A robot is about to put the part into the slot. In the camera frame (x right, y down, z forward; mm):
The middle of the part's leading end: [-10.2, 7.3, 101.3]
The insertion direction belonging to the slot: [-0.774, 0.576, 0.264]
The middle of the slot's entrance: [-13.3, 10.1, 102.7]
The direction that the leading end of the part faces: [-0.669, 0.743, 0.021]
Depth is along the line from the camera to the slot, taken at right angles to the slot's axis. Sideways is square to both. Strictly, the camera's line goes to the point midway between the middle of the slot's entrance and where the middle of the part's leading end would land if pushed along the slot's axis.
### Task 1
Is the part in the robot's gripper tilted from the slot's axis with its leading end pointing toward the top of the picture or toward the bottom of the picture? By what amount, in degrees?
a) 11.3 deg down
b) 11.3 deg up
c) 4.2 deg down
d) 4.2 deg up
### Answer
a

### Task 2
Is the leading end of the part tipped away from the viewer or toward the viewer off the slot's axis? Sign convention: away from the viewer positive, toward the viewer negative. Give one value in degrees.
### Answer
-14.1

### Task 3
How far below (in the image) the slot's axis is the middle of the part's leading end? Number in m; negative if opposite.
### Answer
-0.0004
